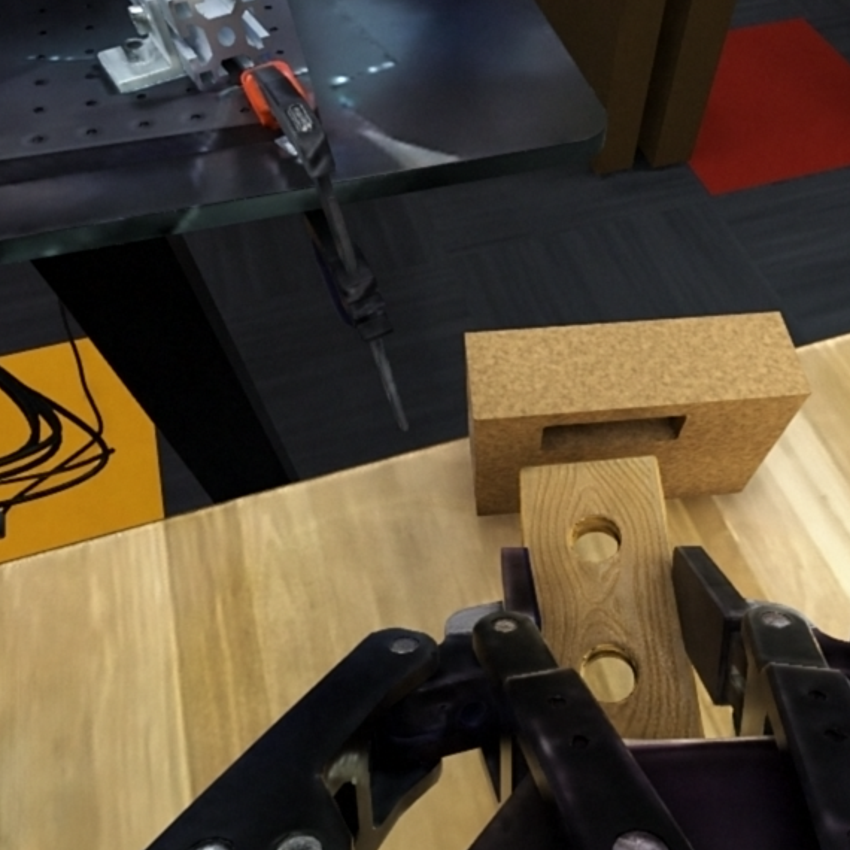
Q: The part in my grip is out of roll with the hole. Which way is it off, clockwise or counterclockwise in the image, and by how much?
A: Counterclockwise, by 9°.
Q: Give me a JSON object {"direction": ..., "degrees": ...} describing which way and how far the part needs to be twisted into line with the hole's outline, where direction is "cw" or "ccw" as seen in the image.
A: {"direction": "cw", "degrees": 9}
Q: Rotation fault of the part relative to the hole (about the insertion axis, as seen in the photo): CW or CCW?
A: CCW
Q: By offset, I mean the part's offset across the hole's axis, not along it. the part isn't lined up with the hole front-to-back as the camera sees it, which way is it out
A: forward, toward the camera
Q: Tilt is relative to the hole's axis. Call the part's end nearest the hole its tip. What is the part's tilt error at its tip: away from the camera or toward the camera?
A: The tip is off by 6° away from the camera.
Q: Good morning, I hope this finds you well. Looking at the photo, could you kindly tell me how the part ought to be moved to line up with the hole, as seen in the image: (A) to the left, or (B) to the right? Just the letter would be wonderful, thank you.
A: B
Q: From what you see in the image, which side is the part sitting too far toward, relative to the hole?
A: The left
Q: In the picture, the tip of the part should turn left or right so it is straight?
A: left
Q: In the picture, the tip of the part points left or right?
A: right
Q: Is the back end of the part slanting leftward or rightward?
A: It slants leftward.
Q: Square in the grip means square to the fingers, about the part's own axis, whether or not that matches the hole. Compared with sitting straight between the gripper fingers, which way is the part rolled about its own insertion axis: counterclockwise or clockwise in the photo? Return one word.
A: counterclockwise
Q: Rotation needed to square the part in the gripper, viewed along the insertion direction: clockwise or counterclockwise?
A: Clockwise
